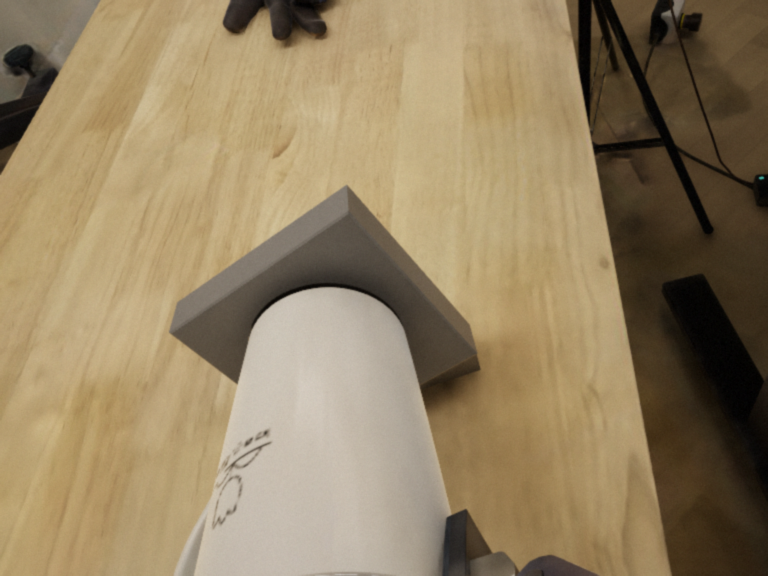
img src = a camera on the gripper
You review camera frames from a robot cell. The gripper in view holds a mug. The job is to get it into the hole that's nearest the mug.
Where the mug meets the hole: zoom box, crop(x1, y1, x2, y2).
crop(150, 136, 590, 576)
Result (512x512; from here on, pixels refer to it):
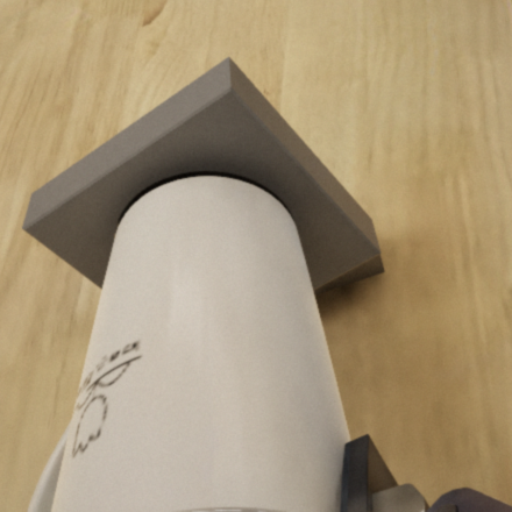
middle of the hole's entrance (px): (206, 243)
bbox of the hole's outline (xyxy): [114, 171, 296, 305]
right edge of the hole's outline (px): (296, 241)
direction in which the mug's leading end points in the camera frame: [-0.08, -0.61, 0.79]
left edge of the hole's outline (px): (114, 245)
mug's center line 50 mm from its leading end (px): (208, 348)

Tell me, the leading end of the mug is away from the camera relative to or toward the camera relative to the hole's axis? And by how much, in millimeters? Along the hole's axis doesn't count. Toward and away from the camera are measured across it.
toward, 8 mm

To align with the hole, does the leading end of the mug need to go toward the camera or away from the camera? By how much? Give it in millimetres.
away, 8 mm
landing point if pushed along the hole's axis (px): (207, 228)
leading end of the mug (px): (207, 243)
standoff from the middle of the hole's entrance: 8 mm
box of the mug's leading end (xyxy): [118, 173, 295, 303]
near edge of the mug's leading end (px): (207, 173)
